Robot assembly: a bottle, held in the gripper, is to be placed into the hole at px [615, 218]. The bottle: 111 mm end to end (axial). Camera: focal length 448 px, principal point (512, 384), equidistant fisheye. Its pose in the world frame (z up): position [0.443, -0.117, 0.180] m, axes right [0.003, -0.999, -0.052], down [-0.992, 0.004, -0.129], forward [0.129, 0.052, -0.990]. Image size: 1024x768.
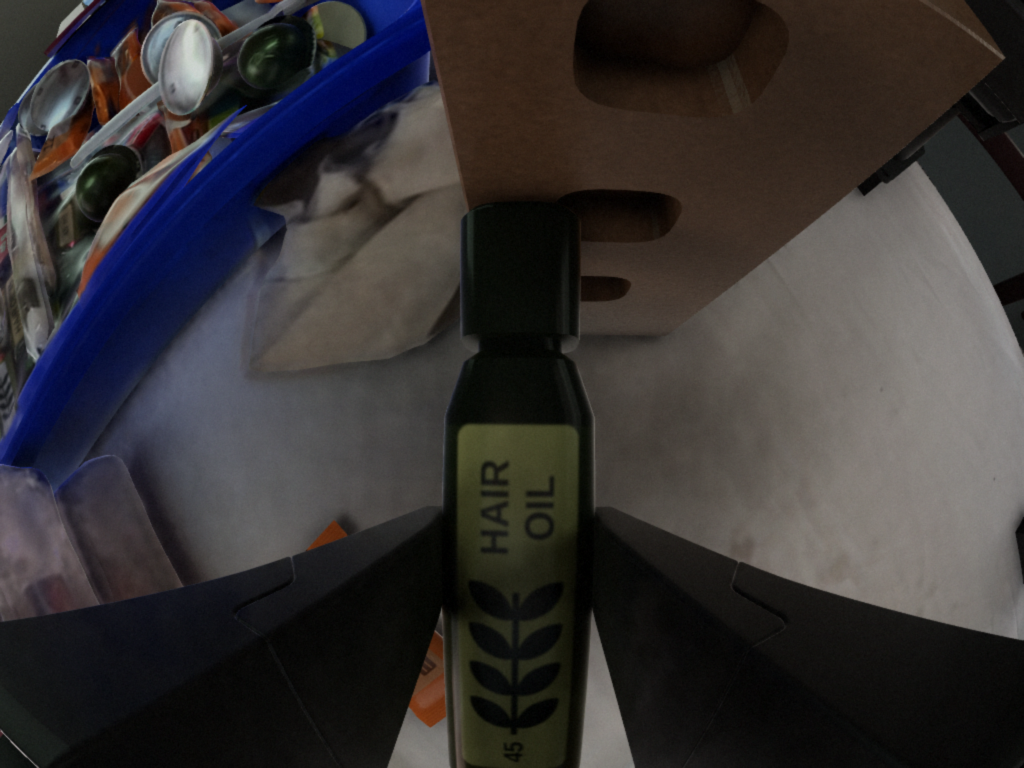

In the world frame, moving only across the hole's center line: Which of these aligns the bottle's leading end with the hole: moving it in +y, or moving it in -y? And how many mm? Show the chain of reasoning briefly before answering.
Move right ≈ 18.7 mm, along [0.00, -1.00, 0.09]
Move away from the camera ≈ 2.1 mm, along [0.00, -0.09, -1.00]
y: 18.7 × -1.0 + 2.1 × -0.09 = -18.9 mm
So: 18.9 mm -y
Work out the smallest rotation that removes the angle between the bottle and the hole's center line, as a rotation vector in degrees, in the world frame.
[0, 1, 0]
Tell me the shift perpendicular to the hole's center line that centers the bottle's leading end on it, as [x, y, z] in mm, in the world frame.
[0.0, -18.9, -0.5]
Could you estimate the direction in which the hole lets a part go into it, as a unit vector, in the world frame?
[1.00, 0.00, 0.00]
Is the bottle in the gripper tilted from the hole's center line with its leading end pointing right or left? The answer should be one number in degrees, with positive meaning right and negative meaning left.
1
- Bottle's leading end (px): (521, 222)
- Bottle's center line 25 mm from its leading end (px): (520, 345)
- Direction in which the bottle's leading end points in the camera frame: [0.01, -0.99, 0.12]
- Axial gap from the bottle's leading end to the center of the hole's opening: 1.3 mm
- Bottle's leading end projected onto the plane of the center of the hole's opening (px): (521, 216)
